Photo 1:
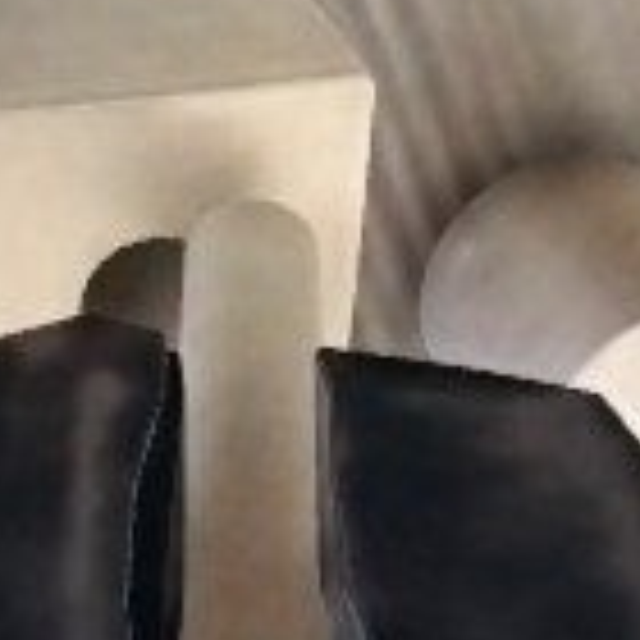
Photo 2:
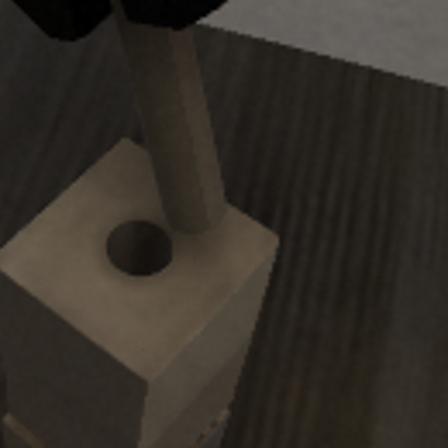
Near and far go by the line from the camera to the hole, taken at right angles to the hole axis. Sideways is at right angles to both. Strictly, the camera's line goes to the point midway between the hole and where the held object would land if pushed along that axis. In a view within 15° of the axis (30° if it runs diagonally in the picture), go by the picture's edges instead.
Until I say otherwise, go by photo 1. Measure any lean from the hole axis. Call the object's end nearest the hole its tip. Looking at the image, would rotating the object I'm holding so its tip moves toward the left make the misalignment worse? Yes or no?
No
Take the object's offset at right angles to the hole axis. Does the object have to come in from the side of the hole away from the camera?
No
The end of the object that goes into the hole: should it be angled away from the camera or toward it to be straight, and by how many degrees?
Toward the camera, 11.1°
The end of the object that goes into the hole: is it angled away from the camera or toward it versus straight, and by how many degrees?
Away from the camera, 11.1°
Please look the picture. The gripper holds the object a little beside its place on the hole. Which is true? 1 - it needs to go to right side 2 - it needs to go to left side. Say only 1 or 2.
2
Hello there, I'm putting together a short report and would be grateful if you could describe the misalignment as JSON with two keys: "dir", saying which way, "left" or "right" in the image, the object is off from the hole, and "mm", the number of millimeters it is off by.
{"dir": "right", "mm": 7}
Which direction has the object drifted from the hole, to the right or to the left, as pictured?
It has drifted to the right.
